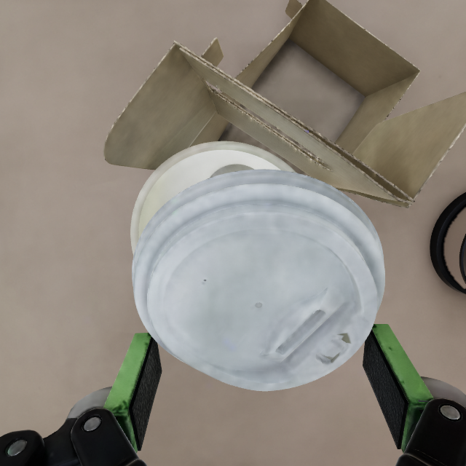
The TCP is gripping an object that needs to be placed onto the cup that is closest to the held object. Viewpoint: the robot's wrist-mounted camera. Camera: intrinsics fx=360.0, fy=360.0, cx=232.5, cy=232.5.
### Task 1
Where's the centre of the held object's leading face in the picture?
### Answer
[256, 285]

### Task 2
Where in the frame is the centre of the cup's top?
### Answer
[226, 240]

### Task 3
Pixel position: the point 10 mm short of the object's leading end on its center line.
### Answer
[258, 304]

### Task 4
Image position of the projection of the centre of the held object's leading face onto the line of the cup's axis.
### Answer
[220, 261]

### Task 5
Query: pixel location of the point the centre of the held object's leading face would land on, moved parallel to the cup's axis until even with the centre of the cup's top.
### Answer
[255, 260]

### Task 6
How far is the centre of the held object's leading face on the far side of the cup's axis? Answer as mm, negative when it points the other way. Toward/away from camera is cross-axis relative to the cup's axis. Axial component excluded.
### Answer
8

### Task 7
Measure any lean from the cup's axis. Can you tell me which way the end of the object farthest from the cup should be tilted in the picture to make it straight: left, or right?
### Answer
Left

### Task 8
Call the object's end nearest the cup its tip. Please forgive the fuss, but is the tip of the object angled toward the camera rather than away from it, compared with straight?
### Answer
Yes

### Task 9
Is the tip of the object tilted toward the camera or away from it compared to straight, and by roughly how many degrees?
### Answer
Toward the camera, 19°

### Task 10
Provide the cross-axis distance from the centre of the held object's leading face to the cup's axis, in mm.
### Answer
16
